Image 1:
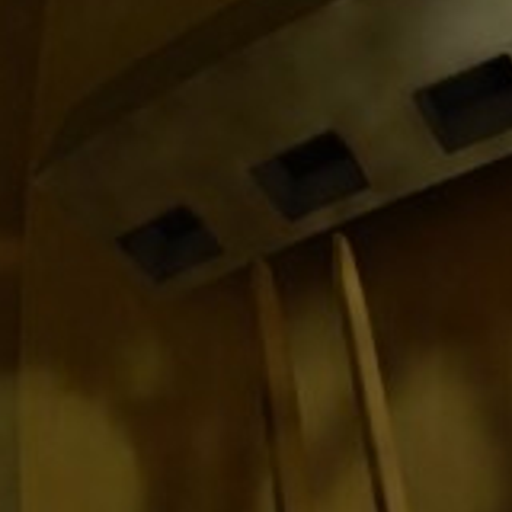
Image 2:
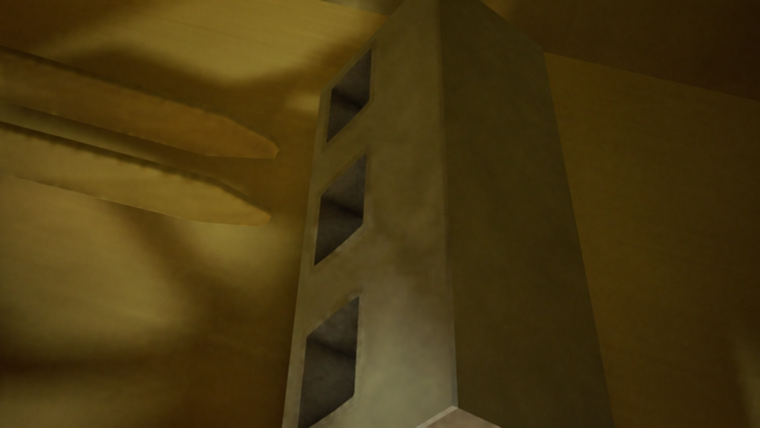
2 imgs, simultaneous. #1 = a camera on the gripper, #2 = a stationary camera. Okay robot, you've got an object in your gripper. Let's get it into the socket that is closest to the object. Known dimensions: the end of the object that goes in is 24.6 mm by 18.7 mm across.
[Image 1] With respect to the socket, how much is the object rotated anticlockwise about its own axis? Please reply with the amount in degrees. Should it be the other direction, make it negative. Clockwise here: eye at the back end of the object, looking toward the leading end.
-9
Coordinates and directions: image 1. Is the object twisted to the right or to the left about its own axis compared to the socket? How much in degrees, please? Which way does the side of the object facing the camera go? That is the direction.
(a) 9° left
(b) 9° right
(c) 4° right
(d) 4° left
b
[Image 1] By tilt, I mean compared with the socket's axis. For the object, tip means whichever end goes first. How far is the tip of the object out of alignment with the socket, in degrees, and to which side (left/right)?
12 degrees, left
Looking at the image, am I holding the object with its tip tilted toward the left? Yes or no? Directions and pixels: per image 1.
Yes
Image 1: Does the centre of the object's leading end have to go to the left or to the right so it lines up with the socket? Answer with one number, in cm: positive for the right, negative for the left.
+0.03
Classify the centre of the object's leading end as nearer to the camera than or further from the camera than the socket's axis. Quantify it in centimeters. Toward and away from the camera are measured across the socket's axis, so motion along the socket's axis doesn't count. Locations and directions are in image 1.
further, 1.31 cm
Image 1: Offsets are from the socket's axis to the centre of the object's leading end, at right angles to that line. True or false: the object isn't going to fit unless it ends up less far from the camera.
True
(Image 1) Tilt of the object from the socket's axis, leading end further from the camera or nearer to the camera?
nearer
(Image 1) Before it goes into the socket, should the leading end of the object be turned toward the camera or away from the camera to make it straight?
away
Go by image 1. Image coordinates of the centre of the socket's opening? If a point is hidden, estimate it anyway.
(309, 177)
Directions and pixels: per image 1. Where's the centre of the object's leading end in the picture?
(300, 252)
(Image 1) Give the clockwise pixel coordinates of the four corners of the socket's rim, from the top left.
(245, 170), (333, 127), (373, 186), (287, 223)
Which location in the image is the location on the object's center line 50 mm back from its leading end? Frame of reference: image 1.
(329, 425)
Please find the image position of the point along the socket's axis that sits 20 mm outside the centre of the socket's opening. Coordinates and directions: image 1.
(304, 224)
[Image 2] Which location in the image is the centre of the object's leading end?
(273, 182)
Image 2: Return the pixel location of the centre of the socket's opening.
(340, 208)
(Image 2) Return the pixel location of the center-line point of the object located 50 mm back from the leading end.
(77, 130)
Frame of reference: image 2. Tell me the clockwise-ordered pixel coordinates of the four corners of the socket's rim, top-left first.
(321, 194), (366, 151), (362, 225), (313, 268)
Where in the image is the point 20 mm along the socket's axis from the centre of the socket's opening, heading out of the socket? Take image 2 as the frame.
(275, 173)
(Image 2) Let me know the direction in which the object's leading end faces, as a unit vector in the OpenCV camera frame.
[0.91, 0.24, 0.33]
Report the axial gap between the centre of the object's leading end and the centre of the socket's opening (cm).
1.50 cm
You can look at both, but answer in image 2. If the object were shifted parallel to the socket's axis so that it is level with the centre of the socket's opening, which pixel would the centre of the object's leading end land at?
(319, 208)
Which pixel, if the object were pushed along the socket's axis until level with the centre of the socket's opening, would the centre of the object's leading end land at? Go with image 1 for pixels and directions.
(304, 216)
